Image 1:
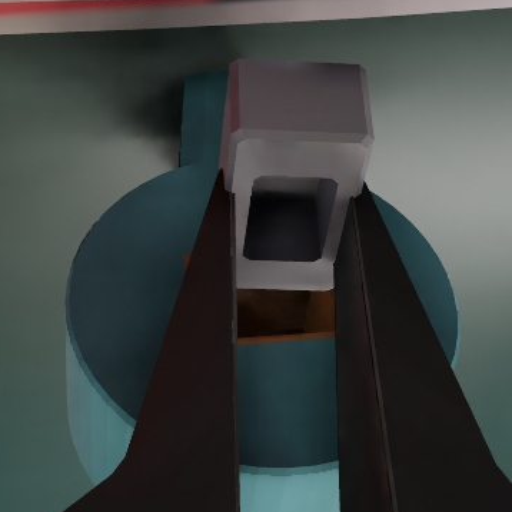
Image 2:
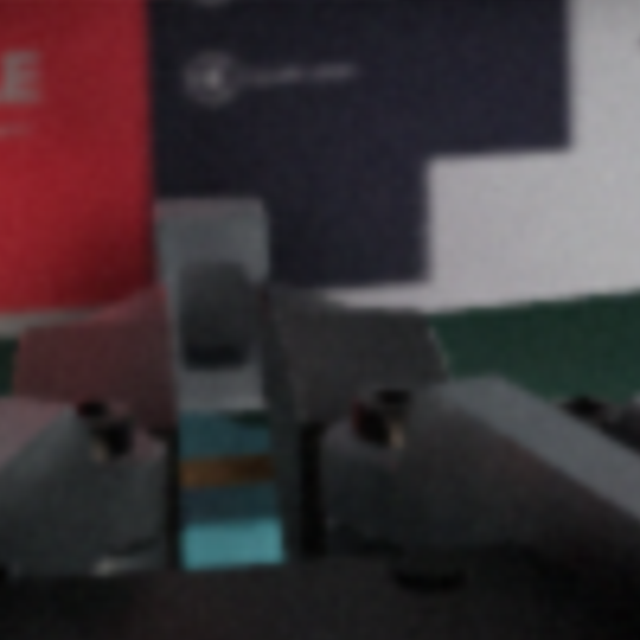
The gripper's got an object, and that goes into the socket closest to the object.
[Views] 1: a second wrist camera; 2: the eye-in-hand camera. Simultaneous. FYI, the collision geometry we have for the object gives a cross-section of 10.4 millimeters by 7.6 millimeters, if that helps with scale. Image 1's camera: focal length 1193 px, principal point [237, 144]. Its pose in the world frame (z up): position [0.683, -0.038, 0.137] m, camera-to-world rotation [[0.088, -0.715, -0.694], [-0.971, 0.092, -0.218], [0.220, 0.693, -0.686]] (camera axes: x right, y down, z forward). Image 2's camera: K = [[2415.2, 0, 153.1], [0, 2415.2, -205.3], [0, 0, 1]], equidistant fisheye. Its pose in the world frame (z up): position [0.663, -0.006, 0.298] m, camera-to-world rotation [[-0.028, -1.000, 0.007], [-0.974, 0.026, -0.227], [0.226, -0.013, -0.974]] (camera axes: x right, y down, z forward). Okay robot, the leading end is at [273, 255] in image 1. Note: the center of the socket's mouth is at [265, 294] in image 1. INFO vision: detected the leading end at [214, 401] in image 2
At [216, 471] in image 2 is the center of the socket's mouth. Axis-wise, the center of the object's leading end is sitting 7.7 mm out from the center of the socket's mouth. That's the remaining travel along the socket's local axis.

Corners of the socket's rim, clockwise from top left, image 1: [193, 260], [319, 252], [339, 331], [206, 340]
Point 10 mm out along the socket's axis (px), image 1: [277, 221]
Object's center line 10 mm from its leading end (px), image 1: [286, 181]
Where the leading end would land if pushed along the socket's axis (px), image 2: [216, 476]
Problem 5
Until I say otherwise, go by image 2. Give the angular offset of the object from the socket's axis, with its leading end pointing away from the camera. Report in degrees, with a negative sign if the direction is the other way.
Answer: 4
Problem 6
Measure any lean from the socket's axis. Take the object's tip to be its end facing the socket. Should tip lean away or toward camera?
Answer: toward
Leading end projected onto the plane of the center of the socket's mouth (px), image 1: [264, 311]
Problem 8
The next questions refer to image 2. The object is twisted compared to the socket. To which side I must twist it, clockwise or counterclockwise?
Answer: Counterclockwise
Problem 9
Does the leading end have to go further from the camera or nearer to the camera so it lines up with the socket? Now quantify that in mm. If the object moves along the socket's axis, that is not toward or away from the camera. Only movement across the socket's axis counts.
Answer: 2 mm further
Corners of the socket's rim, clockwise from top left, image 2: [149, 463], [267, 455], [286, 478], [164, 488]
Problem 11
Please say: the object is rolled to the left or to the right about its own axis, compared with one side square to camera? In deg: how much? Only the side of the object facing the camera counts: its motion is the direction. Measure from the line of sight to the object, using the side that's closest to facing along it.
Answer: Hard to tell from this view: probably between 9° left and 19° right. A closer look or another angle would help.
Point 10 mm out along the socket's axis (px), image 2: [214, 373]
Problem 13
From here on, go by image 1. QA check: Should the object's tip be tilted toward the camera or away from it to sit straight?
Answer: The tip should be tilted 4° toward the camera.
